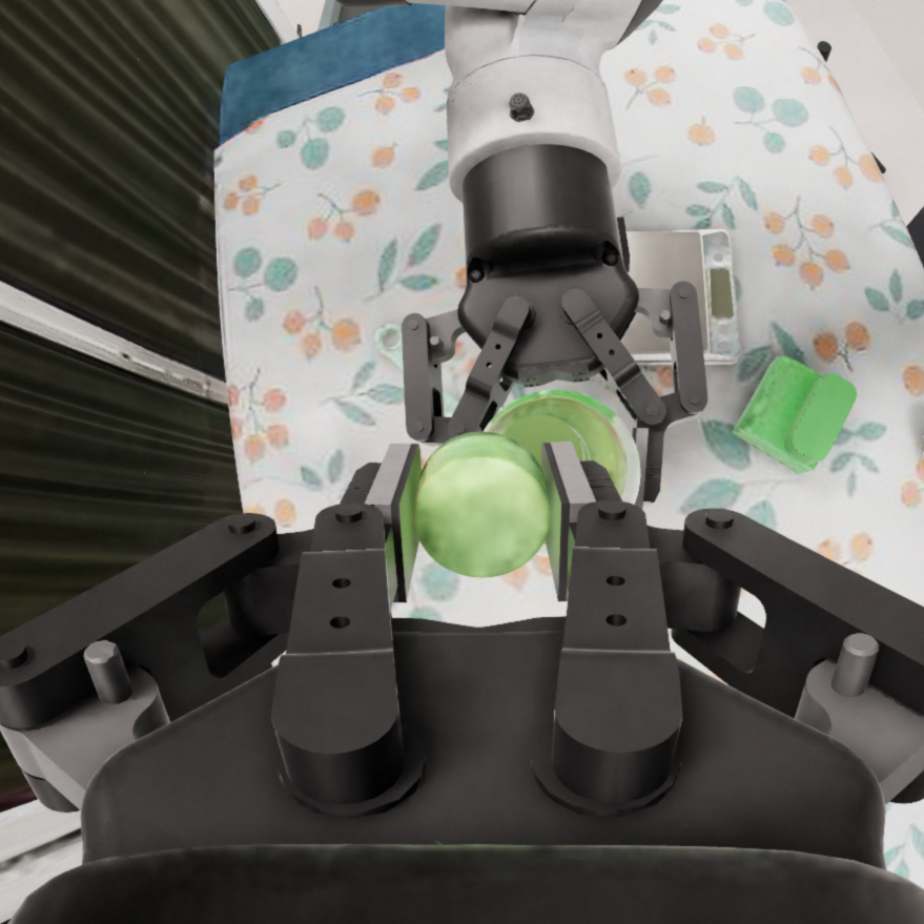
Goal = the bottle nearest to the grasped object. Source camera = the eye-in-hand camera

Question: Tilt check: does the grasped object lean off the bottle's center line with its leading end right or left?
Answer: left
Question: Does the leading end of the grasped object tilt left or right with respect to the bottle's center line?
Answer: left
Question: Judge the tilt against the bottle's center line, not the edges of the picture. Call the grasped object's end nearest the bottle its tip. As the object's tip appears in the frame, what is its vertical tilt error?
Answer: Tip tilted up
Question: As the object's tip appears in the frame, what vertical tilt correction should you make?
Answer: Tip tilted down
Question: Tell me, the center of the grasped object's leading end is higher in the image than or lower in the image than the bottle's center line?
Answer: lower
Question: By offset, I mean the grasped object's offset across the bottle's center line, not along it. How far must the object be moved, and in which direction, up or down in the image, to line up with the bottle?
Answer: 11.0 mm up
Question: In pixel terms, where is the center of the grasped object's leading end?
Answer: [481, 491]
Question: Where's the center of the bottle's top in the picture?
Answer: [538, 457]
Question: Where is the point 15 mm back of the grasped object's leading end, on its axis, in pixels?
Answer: [482, 517]
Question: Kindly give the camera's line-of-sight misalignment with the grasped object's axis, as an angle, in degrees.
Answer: 22.0 degrees
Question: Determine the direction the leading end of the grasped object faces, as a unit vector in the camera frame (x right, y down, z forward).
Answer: [-0.03, -0.13, 0.99]
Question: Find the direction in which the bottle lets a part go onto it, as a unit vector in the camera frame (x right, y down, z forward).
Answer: [0.17, 0.29, 0.94]
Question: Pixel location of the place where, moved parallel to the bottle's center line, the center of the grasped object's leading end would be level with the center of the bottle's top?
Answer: [504, 496]
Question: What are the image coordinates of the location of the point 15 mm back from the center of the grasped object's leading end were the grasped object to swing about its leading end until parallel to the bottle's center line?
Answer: [468, 488]
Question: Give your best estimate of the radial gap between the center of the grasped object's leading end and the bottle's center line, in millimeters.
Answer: 14.9 mm
